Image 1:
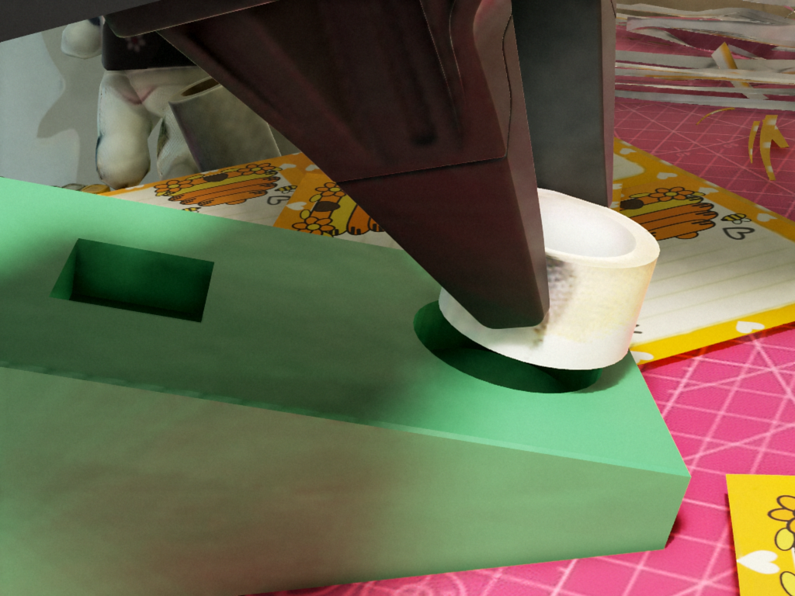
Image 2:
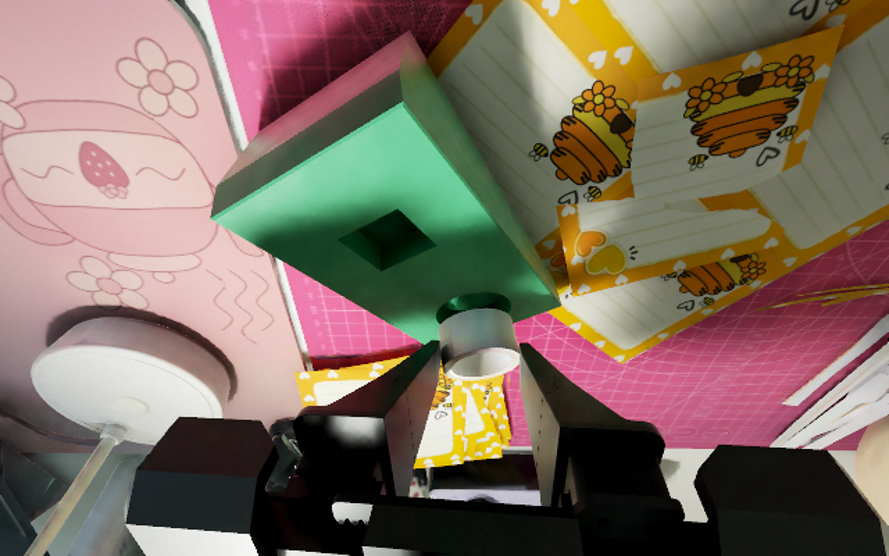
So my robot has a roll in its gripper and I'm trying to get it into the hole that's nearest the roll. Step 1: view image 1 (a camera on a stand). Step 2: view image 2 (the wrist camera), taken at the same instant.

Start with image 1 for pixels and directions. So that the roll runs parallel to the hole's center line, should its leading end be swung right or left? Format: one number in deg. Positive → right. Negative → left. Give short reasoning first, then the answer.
Leading end at [533, 320]
10 mm back along its center line: [547, 269]
If it were straight, that would be at [548, 269]
The difference has a component of 0.7 px left
At about 5.77 px/mm, that's 0.7 / 5.77 = 0.1 mm
Its rear end leans asin(0.1 / 10) = 1° that way, so its leading end points right
Answer: -1
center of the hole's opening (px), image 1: [507, 342]
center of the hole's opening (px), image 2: [473, 312]
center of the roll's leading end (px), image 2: [474, 327]
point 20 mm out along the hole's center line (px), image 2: [481, 352]
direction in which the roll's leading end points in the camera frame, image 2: [-0.13, -0.82, 0.55]
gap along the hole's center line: 6.1 mm
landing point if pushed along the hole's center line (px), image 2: [472, 315]
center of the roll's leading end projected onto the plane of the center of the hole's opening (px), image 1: [524, 349]
